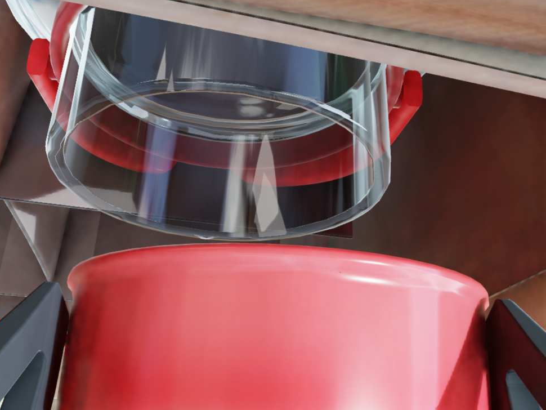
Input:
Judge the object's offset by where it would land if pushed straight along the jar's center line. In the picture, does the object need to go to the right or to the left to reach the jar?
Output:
It needs to go to the left.

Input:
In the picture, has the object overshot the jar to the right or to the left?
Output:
It has overshot to the right.

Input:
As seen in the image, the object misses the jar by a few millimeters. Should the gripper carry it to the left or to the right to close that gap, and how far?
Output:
To the left, 17.3 mm

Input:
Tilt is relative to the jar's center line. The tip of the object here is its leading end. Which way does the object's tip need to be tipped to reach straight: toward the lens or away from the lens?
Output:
Away from the lens, by 4°.

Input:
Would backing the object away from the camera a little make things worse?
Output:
Yes

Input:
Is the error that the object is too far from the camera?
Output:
Yes

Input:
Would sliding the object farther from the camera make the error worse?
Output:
Yes
